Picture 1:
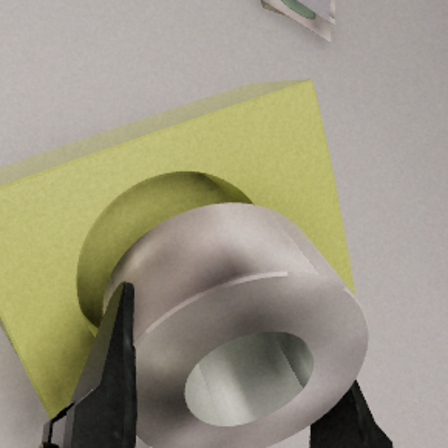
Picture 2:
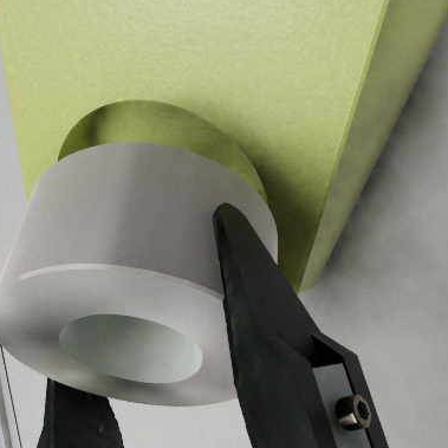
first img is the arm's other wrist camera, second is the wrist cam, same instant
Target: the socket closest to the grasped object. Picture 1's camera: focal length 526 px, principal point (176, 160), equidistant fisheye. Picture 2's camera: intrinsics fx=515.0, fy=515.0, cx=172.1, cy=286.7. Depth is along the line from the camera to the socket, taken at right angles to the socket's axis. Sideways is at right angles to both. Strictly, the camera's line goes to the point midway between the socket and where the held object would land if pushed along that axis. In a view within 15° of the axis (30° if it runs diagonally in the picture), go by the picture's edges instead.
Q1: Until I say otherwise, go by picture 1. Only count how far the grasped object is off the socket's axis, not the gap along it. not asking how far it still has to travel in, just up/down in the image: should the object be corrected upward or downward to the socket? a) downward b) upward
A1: b

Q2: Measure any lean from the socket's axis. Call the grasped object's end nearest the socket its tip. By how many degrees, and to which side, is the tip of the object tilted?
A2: 8.1° to the right

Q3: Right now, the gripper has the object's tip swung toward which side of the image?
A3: Right

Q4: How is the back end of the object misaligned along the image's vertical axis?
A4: Tilted down

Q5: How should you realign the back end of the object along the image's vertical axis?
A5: Tilt it up

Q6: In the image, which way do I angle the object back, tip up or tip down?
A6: Tip down

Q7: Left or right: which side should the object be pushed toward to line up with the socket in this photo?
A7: left

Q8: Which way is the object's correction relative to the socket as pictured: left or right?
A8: Left

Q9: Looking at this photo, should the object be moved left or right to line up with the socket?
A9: It should be moved left.
